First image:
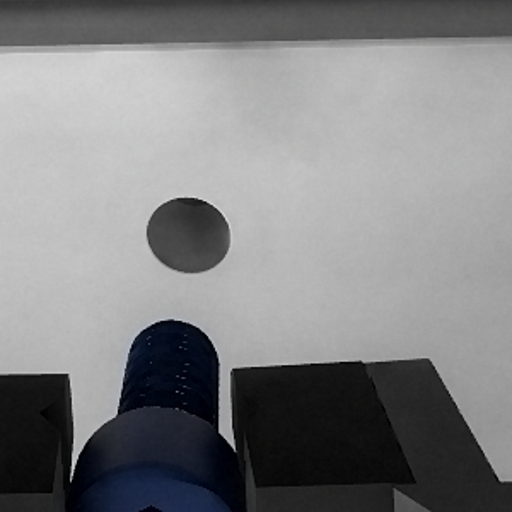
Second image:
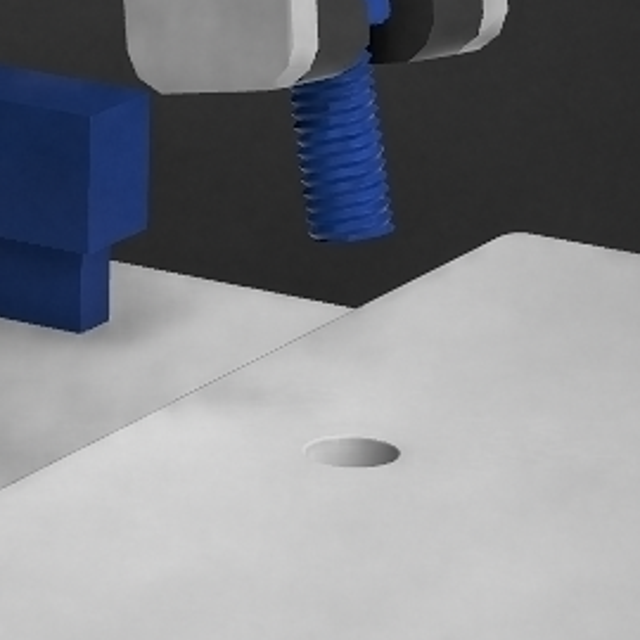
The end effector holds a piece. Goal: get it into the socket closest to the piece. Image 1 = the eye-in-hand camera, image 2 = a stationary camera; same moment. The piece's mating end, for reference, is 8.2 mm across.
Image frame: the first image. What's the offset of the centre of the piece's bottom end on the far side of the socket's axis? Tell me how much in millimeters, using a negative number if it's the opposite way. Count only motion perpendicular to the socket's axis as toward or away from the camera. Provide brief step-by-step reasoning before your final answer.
The first image: leading end at x=173, y=362, socket at x=188, y=235
The second image: leading end at x=351, y=234, socket at x=351, y=450
Let g be the gap along the axis, d the offset away from the first image's camera, and s the offset to the right in the first image
s ≈ -0.3 mm
In the first image it looks 11.0 mm out along the axis: 0.53 g + 0.85 d = 11.0
In the second image it looks 20.6 mm out along the axis: 0.95 g - 0.2 d + 0.26 s = 20.6
Solving: g = 21.6 mm, d = -0.6 mm
Answer: -0.6
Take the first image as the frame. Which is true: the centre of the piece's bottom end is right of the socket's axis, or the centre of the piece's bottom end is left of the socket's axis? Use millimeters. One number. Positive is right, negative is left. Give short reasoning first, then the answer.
Leading end at x=173, y=362, socket at x=188, y=235
Gap along the axis ≈ 21.7 mm
Pushed straight in, it lands at x=186, y=230
Its miss has a component of 2.9 px left
Scale that way ≈ 9.19 px/mm
Offset = 2.9 / 9.19 = 0.3 mm
Answer: -0.3
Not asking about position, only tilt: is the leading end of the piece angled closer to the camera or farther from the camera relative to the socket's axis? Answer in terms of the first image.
Farther
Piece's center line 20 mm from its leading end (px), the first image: x=160, y=492
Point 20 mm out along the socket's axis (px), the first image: x=177, y=355
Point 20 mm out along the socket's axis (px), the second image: x=358, y=251
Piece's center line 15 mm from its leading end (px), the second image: x=330, y=78
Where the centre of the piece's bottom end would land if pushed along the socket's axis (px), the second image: x=345, y=450
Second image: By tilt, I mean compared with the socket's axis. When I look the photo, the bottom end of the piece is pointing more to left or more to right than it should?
right
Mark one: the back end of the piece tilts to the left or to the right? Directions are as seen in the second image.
left
